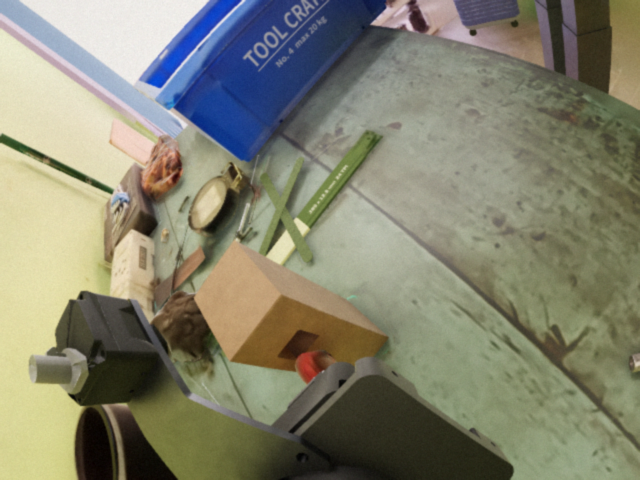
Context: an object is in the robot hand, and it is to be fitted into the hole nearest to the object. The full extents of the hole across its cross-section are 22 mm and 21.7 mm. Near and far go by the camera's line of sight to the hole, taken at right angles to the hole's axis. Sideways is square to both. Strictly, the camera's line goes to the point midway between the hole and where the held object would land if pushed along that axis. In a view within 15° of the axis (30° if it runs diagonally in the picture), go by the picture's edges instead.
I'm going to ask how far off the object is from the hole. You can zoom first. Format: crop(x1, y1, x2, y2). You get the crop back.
crop(260, 310, 360, 410)
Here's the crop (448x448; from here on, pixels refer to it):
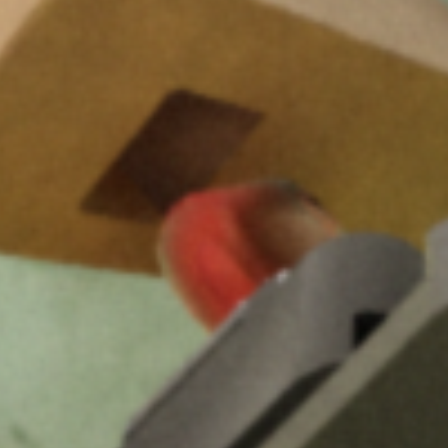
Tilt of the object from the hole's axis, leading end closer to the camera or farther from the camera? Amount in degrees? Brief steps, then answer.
Leading end at [204, 203]
10 mm back along its center line: [250, 255]
If it were straight, that would be at [247, 253]
The difference has a component of 5.1 px farther from the camera
At about 3.37 px/mm, that's 5.1 / 3.37 = 1.5 mm
Its tail end leans asin(1.5 / 10) = 9° that way, so its leading end points closer to the camera
=> 9 deg closer
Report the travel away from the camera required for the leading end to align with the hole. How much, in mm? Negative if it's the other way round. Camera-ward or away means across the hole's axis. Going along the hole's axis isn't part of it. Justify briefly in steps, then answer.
Leading end at [204, 203], hole at [172, 161]
Gap along the axis ≈ 4.4 mm
Pushed straight in, it lands at [186, 182]
Its miss has a component of 24.3 px farther from the camera
Scale that way ≈ 3.77 px/mm
Offset = 24.3 / 3.77 = 6.4 mm
=> -6.4
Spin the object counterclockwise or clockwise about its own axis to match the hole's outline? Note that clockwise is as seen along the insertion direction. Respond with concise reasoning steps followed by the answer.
Across its leading end, its midline runs from [186, 227] to [222, 178]
Matched to the hole, that would run from [182, 228] to [227, 178]
So it's rolled about 12° counterclockwise
=> clockwise
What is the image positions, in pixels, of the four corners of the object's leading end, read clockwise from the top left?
[184, 186], [259, 171], [223, 218], [147, 236]
